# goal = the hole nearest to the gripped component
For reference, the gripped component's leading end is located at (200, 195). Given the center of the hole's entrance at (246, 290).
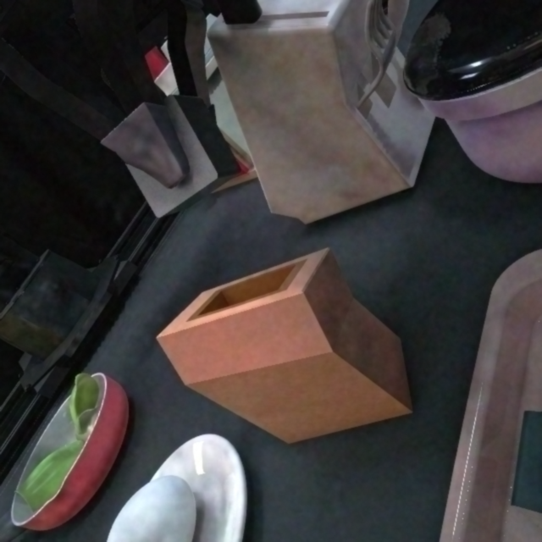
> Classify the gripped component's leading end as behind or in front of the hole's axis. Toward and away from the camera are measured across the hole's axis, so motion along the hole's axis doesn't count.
behind

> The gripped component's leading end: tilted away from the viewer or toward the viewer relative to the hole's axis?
toward

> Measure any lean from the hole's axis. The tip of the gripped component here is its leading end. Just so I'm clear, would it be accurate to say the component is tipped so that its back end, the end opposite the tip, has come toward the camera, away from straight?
No

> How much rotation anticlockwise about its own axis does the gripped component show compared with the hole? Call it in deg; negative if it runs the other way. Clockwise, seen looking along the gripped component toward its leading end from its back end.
1

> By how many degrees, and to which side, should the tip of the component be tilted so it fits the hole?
2° to the left

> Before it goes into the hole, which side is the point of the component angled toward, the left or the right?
It's angled toward the right.

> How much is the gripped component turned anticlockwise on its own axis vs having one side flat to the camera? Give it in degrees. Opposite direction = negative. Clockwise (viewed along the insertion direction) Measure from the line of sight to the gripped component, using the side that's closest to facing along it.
-32
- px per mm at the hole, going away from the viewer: 0.7
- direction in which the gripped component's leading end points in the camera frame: [0.49, 0.87, 0.09]
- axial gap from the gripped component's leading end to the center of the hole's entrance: 39.9 mm
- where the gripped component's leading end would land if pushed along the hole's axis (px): (242, 274)
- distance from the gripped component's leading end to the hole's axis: 27.8 mm
